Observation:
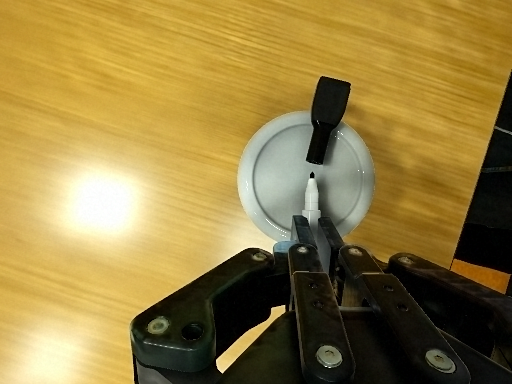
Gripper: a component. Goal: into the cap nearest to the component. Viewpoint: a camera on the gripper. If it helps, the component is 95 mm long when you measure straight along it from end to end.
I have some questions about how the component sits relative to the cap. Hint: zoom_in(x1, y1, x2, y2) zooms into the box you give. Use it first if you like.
zoom_in(260, 130, 360, 230)
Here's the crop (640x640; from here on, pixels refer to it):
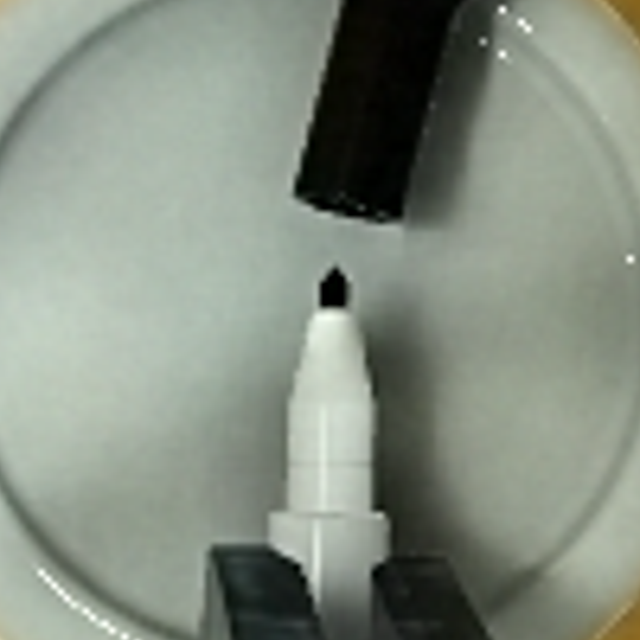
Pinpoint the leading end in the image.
(335, 264)
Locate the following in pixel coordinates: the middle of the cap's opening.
(346, 210)
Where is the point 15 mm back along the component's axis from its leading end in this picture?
(331, 440)
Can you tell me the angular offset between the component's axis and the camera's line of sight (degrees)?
84
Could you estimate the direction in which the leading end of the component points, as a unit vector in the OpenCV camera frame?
[0.03, -1.00, 0.04]
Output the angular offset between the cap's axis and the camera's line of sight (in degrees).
82
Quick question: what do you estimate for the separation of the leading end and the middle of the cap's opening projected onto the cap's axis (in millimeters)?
5.3
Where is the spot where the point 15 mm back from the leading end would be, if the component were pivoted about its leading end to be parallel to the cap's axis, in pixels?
(291, 435)
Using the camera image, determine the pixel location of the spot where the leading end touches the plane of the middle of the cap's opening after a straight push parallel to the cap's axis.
(350, 203)
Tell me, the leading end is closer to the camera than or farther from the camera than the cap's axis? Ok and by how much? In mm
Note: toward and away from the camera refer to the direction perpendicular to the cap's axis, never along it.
Hard to tell from this view: somewhere between 14.0 mm closer and 3.0 mm farther. A closer look or another angle would help.
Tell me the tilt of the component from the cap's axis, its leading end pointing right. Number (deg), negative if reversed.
-13
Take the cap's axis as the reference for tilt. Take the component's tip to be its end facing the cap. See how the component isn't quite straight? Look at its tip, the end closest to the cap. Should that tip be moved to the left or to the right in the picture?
Right
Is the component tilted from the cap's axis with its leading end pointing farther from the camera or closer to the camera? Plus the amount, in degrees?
0°
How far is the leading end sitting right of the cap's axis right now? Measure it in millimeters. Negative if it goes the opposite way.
0.2
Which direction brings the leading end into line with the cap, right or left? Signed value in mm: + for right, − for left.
-0.2
